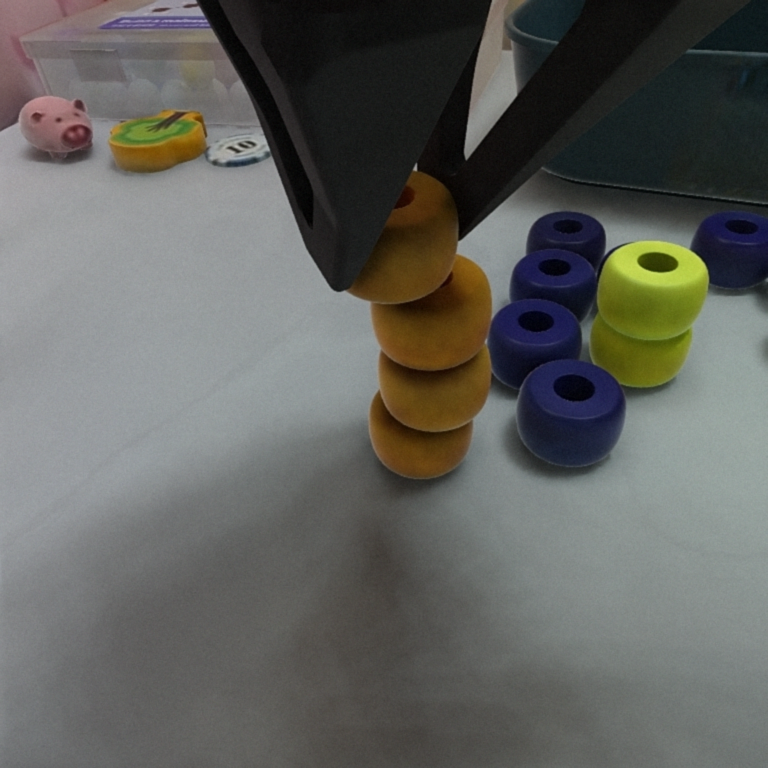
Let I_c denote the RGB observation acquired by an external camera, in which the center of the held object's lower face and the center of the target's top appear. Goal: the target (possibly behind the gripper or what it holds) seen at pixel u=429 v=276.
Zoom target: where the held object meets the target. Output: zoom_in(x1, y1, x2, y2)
zoom_in(230, 100, 560, 430)
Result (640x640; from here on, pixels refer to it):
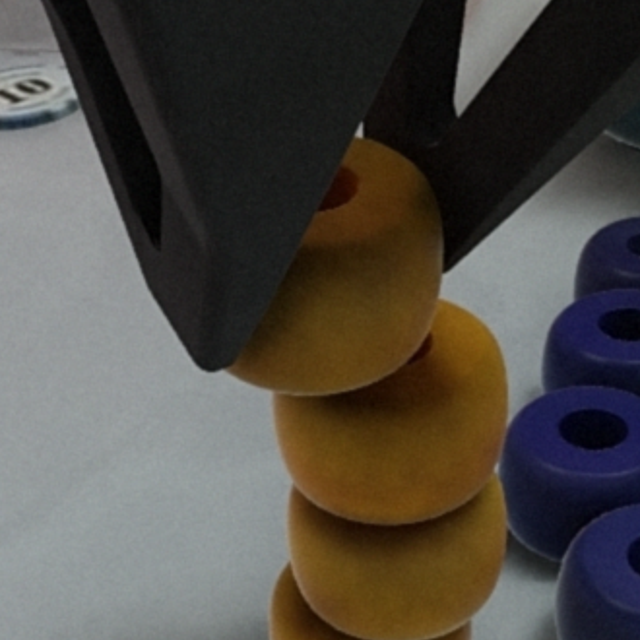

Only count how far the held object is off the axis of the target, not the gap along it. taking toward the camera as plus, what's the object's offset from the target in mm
+3 mm

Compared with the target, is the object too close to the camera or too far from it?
Too close

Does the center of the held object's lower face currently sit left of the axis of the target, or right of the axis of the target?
left

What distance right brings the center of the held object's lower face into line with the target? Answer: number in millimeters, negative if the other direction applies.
9

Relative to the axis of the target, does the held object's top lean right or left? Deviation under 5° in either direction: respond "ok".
ok

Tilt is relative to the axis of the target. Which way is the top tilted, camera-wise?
Toward the camera.
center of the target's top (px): (387, 341)
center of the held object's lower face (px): (311, 332)
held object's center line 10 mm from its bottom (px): (309, 256)
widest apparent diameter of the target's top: 213 px
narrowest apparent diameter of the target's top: 117 px
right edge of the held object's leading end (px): (425, 329)
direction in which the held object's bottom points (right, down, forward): [0.03, 0.69, 0.72]
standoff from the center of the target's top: 4 mm
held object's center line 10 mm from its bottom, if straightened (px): (305, 253)
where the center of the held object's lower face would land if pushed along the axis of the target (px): (313, 359)
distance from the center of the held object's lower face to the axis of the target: 9 mm
